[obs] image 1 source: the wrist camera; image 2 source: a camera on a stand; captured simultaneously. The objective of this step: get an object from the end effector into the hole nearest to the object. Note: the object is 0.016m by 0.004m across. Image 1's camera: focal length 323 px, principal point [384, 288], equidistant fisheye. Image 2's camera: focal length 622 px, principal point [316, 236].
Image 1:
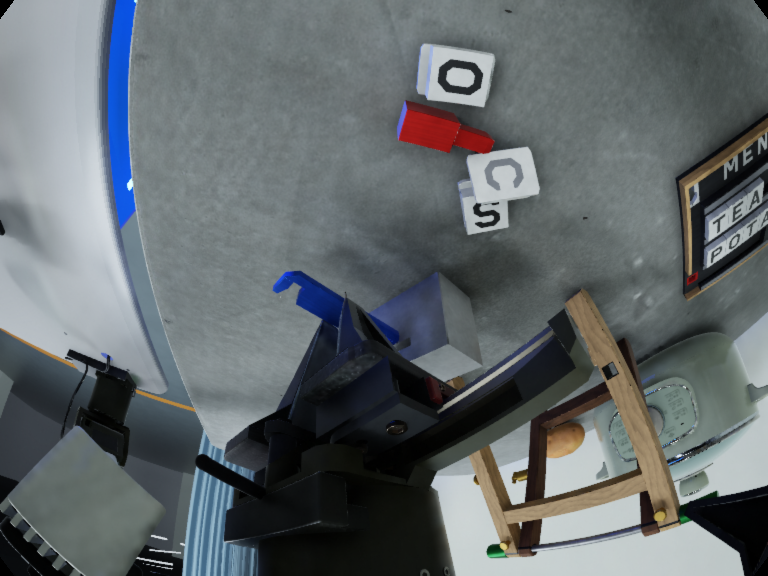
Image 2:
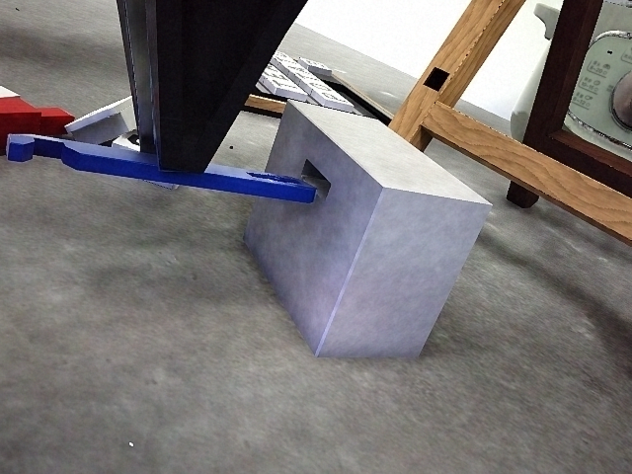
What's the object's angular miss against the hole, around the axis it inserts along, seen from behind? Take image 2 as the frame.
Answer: 12 degrees counterclockwise
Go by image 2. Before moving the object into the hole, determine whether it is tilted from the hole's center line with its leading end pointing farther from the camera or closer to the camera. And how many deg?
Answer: Closer, 1°
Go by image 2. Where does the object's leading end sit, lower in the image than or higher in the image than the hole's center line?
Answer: Lower
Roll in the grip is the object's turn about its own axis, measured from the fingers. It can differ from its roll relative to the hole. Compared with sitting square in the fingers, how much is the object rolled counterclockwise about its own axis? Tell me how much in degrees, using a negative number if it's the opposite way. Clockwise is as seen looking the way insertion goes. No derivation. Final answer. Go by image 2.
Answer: -2
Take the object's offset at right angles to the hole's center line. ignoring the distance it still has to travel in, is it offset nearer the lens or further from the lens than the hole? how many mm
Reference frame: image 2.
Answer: nearer the lens, 1.7 mm
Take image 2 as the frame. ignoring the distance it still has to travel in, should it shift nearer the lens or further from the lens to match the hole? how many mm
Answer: further from the lens, 1.7 mm
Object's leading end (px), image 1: [392, 342]
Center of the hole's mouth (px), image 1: [399, 346]
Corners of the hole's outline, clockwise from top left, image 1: [388, 347], [410, 336], [410, 345], [388, 356]
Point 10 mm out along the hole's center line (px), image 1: [387, 340]
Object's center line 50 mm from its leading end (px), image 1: [325, 304]
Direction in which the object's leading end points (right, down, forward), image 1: [0.69, 0.48, 0.54]
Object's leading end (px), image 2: [308, 190]
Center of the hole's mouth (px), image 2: [315, 179]
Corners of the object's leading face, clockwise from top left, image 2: [300, 178], [320, 189], [317, 203], [297, 192]
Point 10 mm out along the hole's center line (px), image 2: [284, 174]
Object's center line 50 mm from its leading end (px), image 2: [130, 163]
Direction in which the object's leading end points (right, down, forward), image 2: [0.86, 0.10, 0.50]
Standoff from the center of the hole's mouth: 2.6 mm
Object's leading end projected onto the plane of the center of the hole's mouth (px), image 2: [316, 192]
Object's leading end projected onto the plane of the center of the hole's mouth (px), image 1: [395, 344]
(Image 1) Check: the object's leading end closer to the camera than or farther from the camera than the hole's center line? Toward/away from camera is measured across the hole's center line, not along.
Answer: Farther
